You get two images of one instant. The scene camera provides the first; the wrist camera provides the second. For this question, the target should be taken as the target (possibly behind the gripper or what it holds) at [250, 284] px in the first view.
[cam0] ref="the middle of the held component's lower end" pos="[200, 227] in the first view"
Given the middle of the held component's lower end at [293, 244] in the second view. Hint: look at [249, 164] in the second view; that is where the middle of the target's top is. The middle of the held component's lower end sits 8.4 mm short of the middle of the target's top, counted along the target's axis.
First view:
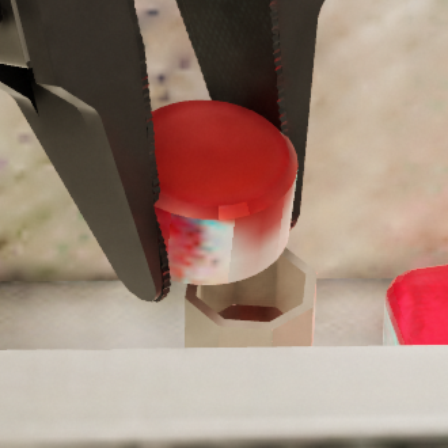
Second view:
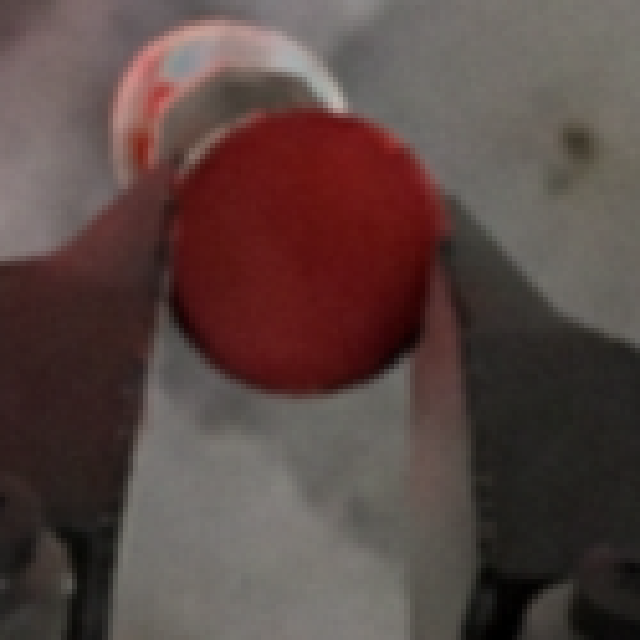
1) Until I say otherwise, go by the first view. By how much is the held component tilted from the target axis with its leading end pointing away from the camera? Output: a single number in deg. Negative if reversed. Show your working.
If it were straight, the held component would be seen about 49° from end-on
It's seen about 48° from end-on
Its rear end leans 49 - 48 = 1° toward the camera, so its leading end points away from the camera
Answer: 1
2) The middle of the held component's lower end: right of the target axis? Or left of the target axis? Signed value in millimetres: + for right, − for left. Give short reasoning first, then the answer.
Leading end at [200, 227], target at [250, 284]
Gap along the axis ≈ 8.4 mm
Pushed straight on, it lands at [200, 275]
Its miss has a component of 50.9 px left
Scale that way ≈ 7.68 px/mm
Offset = 50.9 / 7.68 = 6.6 mm
Answer: -6.6
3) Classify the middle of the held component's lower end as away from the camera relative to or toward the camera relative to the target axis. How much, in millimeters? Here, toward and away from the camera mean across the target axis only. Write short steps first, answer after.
Leading end at [200, 227], target at [250, 284]
Gap along the axis ≈ 8.4 mm
Pushed straight on, it lands at [200, 275]
Its miss has a component of 8.1 px away from the camera
Scale that way ≈ 5.1 px/mm
Offset = 8.1 / 5.1 = 1.6 mm
Answer: Away, 1.6 mm
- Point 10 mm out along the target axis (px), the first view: [252, 226]
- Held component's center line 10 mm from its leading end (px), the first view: [205, 168]
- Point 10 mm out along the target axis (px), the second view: [258, 175]
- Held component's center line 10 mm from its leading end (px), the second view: [303, 253]
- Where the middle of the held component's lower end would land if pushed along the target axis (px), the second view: [285, 231]
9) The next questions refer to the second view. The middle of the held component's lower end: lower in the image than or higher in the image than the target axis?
Lower
